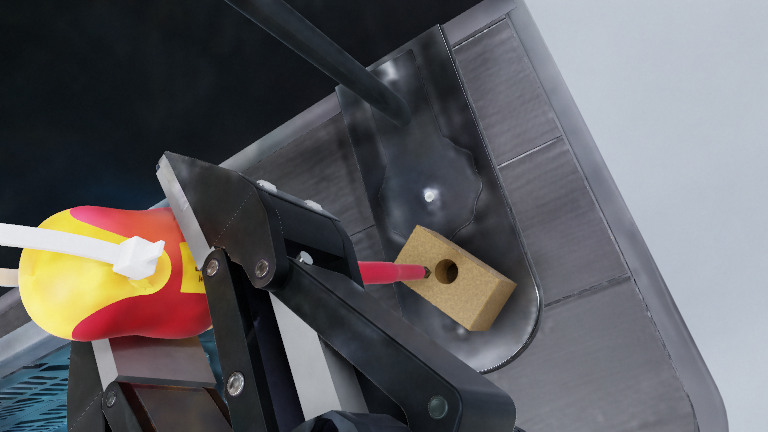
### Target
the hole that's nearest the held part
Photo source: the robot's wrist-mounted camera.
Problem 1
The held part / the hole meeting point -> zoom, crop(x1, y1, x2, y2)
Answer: crop(370, 230, 470, 330)
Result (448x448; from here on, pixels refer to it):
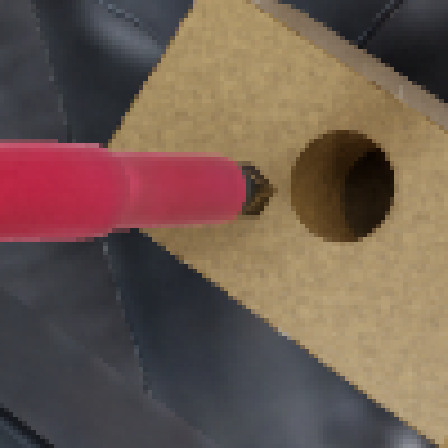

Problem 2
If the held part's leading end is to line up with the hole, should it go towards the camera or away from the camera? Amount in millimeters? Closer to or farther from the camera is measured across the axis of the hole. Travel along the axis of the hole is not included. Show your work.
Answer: Leading end at (271, 190), hole at (341, 186)
Gap along the axis ≈ 0.5 mm
Pushed straight in, it lands at (273, 190)
Its miss has a component of 66.0 px away from the camera
Scale that way ≈ 8.32 px/mm
Offset = 66.0 / 8.32 = 7.9 mm
=> 7.9 mm towards

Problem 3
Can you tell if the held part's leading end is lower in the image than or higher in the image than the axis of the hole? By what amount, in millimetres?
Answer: 2.2 mm lower

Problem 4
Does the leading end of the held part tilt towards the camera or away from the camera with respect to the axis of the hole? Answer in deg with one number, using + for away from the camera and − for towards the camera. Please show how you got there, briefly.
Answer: If it were straight, the held part would be seen about 23° from end-on
It's seen about 22° from end-on
Its rear end leans 23 - 22 = 1° towards the camera, so its leading end points away from the camera
=> 1

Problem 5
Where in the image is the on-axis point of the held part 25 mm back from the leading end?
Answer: (181, 191)

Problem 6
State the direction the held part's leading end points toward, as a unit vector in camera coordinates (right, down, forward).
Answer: [0.44, 0.08, 0.89]

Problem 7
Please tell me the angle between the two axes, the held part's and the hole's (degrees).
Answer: 5
